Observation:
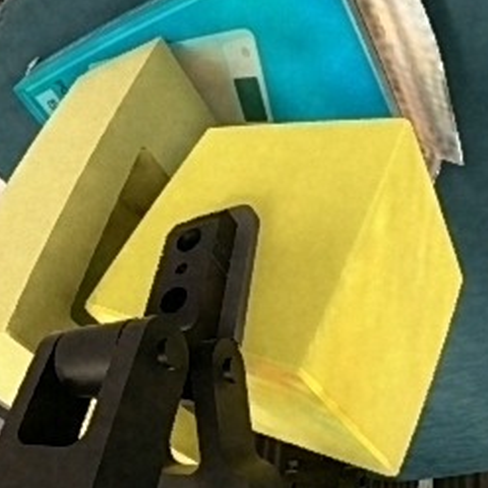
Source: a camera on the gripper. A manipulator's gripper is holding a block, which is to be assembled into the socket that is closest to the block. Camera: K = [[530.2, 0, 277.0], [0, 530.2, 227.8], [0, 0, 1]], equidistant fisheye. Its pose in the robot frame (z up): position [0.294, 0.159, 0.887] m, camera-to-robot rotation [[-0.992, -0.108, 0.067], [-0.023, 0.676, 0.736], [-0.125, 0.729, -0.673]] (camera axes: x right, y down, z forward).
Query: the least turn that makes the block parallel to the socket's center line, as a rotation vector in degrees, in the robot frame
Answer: [9, -18, 0]
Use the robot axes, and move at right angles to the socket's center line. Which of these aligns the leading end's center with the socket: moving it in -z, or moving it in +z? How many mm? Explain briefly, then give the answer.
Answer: Move down in the image ≈ 0.2 mm, along [-0.30, 0.60, 0.74]
Move away from the camera ≈ 0.1 mm, along [-0.33, 0.66, -0.68]
z: 0.2 × 0.74 + 0.1 × -0.68 = 0.1 mm
So: 0.1 mm +z
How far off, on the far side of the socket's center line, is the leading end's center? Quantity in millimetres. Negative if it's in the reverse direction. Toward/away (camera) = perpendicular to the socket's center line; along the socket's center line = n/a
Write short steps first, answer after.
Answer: Leading end at (209,279), socket at (173,287)
Gap along the axis ≈ 14.7 mm
Pushed straight in, it lands at (173,286)
Its miss has a component of 0.1 px toward the camera
Scale that way ≈ 1.67 px/mm
Offset = 0.1 / 1.67 = 0.1 mm
So: -0.1
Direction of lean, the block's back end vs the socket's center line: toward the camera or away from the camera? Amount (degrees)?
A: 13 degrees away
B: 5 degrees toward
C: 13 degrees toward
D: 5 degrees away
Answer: C
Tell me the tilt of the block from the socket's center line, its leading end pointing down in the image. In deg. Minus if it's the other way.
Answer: -15
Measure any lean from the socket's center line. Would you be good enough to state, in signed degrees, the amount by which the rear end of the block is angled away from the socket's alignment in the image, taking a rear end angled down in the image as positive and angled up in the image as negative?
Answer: +15°
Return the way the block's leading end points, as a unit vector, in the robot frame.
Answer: [0.84, 0.42, -0.34]
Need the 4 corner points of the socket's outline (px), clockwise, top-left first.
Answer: (142,142), (240,268), (209,426), (67,316)
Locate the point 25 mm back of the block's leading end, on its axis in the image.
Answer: (269,289)
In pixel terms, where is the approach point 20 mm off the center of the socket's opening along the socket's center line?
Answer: (223,277)
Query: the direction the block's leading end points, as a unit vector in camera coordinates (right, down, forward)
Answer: [-0.80, -0.06, 0.59]
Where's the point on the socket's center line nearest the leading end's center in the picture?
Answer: (209,280)
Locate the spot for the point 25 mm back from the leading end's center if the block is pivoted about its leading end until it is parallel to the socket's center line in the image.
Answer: (277,266)
